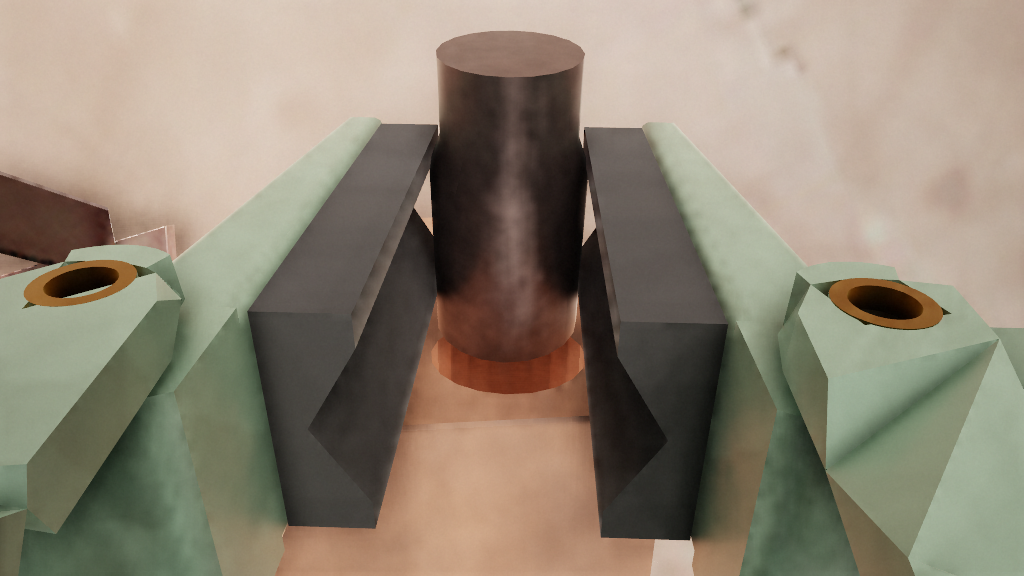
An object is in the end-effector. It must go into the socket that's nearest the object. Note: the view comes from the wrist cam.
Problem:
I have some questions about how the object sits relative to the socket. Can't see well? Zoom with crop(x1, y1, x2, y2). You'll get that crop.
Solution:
crop(270, 0, 820, 550)
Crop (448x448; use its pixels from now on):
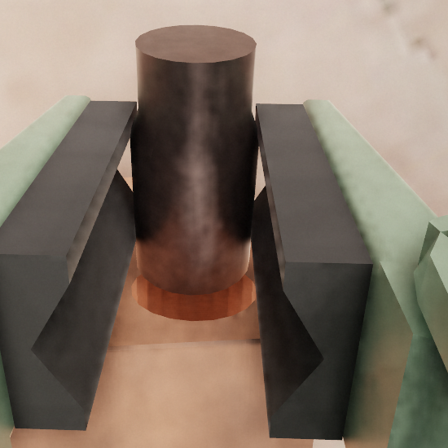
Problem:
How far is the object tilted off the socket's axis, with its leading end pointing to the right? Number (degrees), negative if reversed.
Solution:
0
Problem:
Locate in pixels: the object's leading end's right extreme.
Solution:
(249, 258)
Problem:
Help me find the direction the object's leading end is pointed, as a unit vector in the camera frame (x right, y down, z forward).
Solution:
[-0.02, 0.82, 0.58]
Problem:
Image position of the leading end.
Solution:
(192, 257)
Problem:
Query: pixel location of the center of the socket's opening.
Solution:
(194, 288)
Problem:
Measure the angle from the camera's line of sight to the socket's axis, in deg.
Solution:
62
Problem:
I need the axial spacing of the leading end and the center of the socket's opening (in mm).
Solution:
3
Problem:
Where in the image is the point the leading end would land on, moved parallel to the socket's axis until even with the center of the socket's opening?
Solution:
(192, 272)
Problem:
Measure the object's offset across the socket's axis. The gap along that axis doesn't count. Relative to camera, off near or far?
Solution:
Far
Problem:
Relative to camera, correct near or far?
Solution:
Near
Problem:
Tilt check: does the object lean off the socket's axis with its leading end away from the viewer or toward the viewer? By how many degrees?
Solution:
12° away
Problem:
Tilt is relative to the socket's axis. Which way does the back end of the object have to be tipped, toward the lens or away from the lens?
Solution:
Away from the lens
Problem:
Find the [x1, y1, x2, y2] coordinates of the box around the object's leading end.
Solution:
[136, 226, 249, 295]
